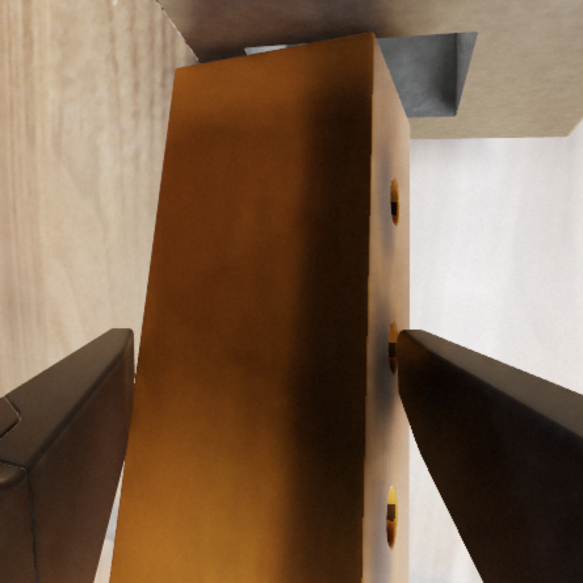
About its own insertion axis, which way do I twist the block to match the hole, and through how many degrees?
Clockwise, through 9.9 degrees.
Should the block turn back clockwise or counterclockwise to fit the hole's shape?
clockwise
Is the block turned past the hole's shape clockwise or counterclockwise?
counterclockwise
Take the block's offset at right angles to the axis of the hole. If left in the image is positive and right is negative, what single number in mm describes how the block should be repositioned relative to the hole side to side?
-12.8 mm
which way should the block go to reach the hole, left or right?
right
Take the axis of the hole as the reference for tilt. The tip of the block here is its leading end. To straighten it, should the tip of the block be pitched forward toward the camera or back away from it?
The tip should be pitched forward toward the camera.
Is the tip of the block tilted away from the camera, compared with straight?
Yes
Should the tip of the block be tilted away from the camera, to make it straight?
No
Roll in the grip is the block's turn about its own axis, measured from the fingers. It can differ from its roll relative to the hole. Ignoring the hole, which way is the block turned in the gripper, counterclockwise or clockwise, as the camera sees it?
It's turned counterclockwise in the gripper.
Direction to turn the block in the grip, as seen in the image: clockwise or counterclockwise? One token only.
clockwise
